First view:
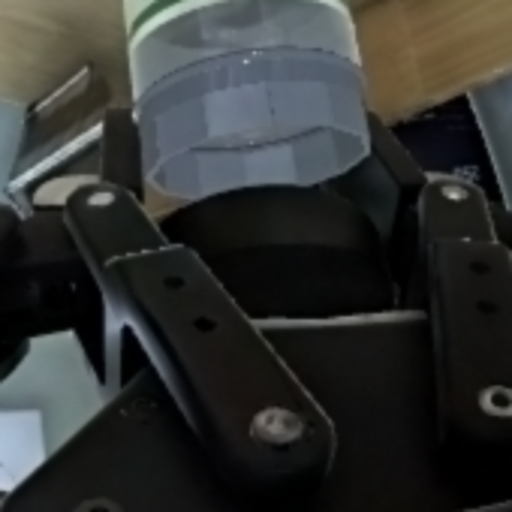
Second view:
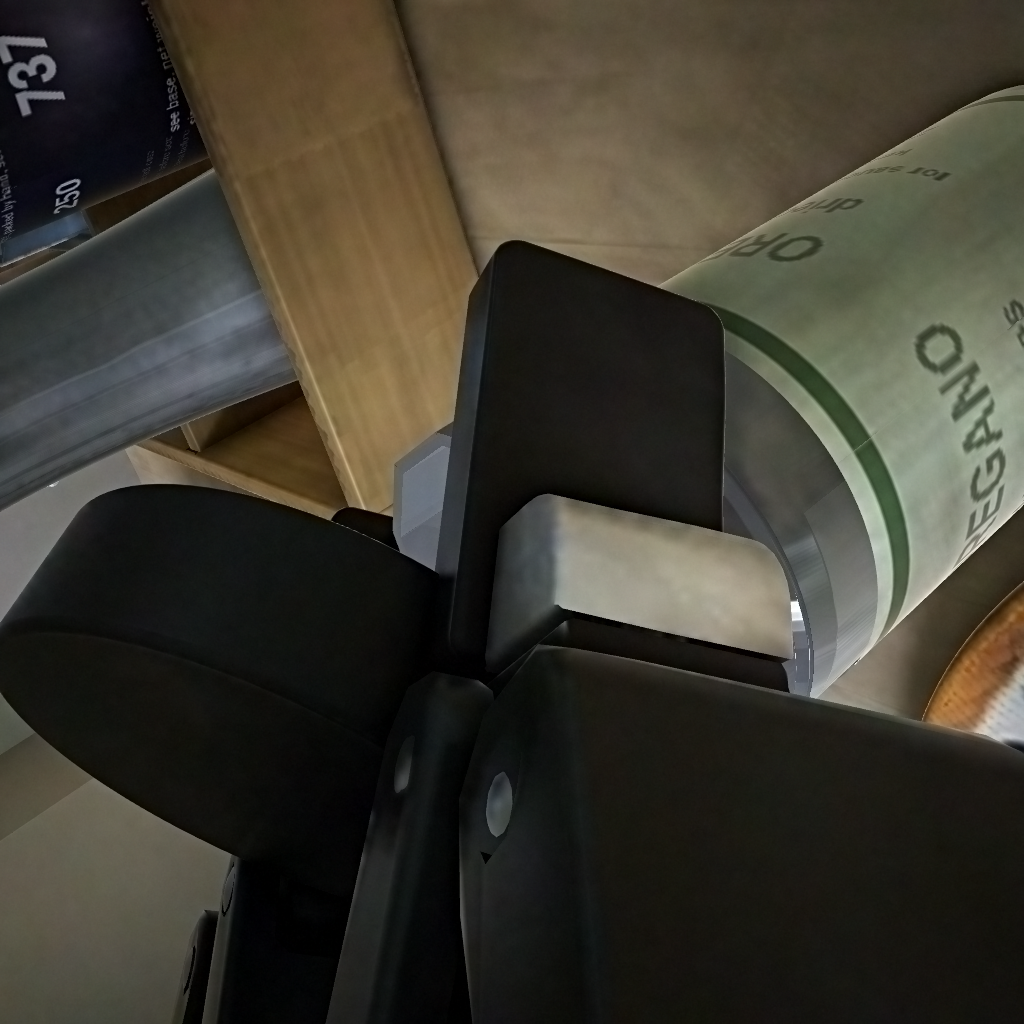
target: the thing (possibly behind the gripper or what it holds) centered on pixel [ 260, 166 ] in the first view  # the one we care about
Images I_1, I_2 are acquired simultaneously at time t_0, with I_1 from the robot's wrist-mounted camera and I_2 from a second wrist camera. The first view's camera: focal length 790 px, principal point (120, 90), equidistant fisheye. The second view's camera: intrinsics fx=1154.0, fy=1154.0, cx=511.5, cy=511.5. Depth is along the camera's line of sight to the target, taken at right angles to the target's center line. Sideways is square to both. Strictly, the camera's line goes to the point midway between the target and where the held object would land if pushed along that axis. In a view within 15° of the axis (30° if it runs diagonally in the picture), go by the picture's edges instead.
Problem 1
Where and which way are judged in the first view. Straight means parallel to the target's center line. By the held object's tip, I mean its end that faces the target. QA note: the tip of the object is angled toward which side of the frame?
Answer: Left

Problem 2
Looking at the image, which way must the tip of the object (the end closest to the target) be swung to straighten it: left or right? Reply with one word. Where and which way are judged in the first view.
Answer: right

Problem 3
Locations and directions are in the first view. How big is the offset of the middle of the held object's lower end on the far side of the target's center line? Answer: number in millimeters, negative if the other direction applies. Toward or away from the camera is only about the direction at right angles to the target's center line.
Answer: 8.7

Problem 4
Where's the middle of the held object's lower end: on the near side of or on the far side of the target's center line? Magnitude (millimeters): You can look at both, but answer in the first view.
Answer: Far side, 8.7 mm

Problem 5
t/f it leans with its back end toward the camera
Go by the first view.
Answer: true
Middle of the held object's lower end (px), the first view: (256, 273)
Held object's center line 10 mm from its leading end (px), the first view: (263, 314)
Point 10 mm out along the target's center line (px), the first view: (267, 216)
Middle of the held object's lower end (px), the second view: (326, 659)
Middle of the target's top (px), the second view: (532, 633)
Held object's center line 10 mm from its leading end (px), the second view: (277, 757)
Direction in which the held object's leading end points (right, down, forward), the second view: [0.34, -0.77, 0.54]
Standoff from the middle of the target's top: 18.9 mm
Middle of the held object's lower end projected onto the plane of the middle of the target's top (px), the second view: (480, 553)
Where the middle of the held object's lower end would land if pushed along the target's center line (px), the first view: (244, 182)
